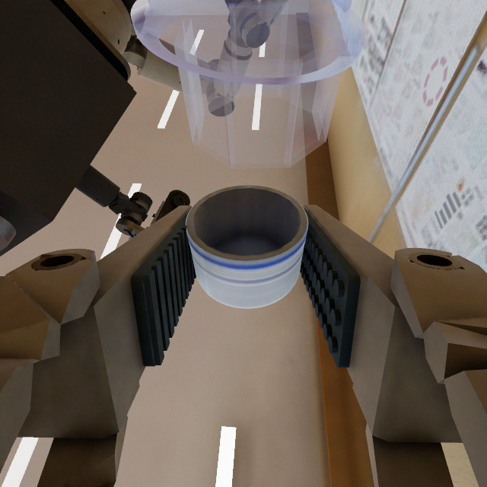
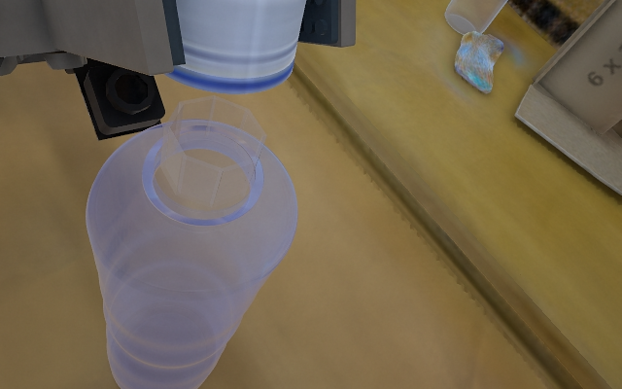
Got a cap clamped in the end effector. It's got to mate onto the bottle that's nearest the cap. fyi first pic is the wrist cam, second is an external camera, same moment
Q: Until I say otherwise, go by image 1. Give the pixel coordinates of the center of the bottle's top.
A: (259, 127)
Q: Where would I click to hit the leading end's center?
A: (246, 217)
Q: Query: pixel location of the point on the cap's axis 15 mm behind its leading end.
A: (247, 255)
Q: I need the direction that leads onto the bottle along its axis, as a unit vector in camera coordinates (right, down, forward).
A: [-0.03, -0.59, -0.80]
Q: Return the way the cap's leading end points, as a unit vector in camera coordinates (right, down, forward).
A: [-0.02, -0.73, -0.68]
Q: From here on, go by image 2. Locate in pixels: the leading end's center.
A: (220, 52)
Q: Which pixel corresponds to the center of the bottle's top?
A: (218, 131)
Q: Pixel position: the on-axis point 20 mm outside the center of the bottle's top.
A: (231, 76)
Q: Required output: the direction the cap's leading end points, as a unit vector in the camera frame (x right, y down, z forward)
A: [-0.23, 0.68, 0.69]
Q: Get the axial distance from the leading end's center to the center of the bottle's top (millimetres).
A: 26.1
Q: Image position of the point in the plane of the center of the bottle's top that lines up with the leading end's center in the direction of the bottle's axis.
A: (204, 128)
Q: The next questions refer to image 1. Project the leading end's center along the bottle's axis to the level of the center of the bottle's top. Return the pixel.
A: (244, 133)
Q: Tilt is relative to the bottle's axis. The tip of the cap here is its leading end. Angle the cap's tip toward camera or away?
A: toward
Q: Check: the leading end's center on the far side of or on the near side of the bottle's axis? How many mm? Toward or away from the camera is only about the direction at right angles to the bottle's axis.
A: 2.0 mm to the near side
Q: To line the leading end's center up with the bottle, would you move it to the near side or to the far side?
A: far side
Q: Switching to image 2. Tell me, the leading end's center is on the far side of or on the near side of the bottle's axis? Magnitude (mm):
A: 0.2 mm to the near side
